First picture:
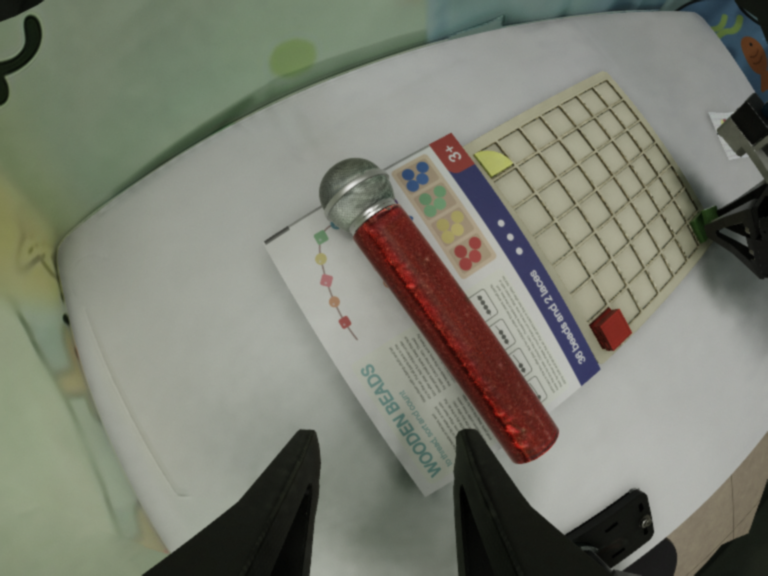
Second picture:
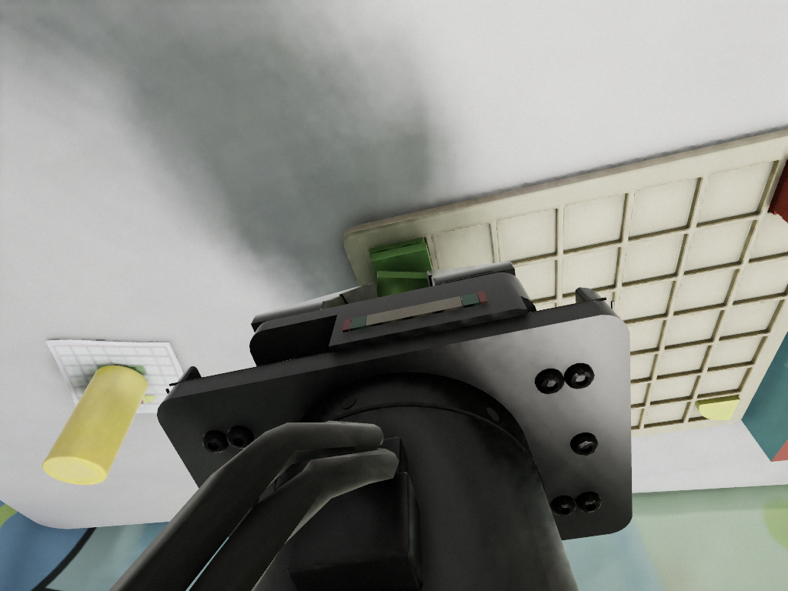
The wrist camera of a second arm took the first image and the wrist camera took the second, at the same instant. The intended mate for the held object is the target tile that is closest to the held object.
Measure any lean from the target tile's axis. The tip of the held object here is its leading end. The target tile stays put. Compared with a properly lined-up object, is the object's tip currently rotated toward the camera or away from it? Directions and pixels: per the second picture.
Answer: The tip is rotated 9° away from the camera.

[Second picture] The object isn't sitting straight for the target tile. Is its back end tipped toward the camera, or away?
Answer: Toward

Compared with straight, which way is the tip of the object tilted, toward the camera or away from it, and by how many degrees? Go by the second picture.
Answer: Away from the camera, 9°

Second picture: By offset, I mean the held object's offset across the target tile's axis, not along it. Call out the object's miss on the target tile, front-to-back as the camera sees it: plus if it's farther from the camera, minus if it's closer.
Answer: +3 mm

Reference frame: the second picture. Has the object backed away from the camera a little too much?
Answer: Yes

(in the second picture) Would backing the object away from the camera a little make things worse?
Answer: Yes

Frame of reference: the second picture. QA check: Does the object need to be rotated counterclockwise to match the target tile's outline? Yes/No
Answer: Yes
